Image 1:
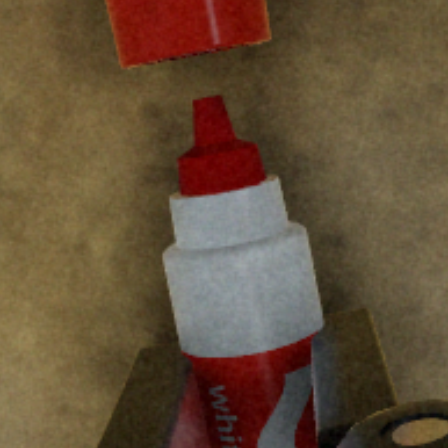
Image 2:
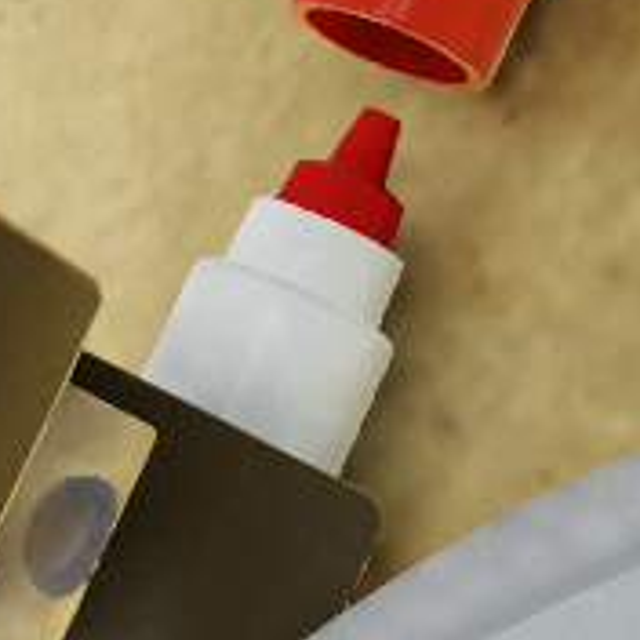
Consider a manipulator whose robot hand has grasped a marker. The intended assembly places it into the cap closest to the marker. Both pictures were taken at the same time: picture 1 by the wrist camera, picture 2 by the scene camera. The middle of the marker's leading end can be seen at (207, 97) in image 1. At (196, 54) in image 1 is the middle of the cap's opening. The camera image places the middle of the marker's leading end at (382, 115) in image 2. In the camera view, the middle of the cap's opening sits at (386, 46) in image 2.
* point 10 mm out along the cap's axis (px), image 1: (214, 145)
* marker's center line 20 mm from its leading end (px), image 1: (240, 273)
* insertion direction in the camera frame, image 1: [-0.18, -0.98, -0.11]
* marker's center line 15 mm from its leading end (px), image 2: (301, 291)
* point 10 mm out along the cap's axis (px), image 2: (334, 164)
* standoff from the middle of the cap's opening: 4.8 mm
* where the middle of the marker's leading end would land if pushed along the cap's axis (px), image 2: (407, 59)
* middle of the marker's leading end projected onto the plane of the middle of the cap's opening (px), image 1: (198, 54)

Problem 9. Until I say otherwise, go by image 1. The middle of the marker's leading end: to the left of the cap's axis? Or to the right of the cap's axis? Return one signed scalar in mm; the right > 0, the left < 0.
+0.3

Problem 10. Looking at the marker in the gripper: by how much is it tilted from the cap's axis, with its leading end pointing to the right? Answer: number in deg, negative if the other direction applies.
+1

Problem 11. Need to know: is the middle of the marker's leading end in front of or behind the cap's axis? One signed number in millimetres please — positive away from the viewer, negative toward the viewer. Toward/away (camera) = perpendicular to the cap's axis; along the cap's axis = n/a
+2.3
